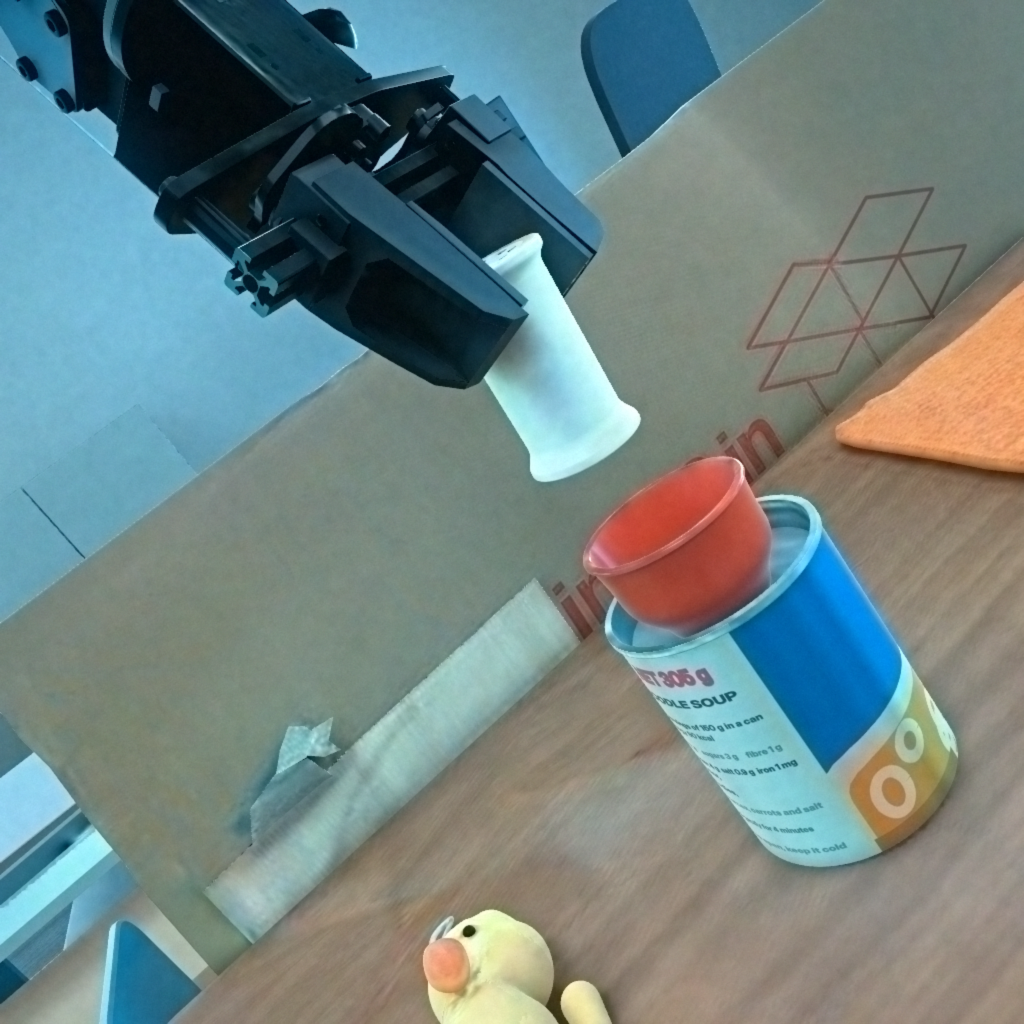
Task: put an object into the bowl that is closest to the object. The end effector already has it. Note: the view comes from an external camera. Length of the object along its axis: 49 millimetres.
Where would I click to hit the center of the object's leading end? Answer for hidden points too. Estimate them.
[586, 446]

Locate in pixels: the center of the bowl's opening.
[659, 511]

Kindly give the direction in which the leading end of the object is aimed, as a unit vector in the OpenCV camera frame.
[0.51, 0.80, 0.33]

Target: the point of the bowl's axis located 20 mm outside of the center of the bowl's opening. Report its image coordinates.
[615, 448]

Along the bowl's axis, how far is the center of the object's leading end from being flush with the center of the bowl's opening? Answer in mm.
26.1 mm

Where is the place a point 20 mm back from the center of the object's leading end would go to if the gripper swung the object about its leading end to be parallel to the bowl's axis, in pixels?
[539, 379]

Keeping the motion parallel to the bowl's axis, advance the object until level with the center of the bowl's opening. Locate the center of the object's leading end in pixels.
[645, 530]

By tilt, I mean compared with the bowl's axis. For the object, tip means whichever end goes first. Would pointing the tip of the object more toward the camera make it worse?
No

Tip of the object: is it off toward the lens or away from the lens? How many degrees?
Away from the lens, 4°

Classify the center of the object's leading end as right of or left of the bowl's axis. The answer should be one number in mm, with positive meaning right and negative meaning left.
-5.5

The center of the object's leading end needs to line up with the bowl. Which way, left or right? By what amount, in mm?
5.5 mm right

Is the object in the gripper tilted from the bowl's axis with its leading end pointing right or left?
left

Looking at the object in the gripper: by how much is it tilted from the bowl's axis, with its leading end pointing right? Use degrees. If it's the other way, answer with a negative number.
-4

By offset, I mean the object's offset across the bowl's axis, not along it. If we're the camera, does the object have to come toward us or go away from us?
away from us

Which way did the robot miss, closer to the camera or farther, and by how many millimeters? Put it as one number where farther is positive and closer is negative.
-5.8 mm

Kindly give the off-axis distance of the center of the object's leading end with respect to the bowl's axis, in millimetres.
8.0
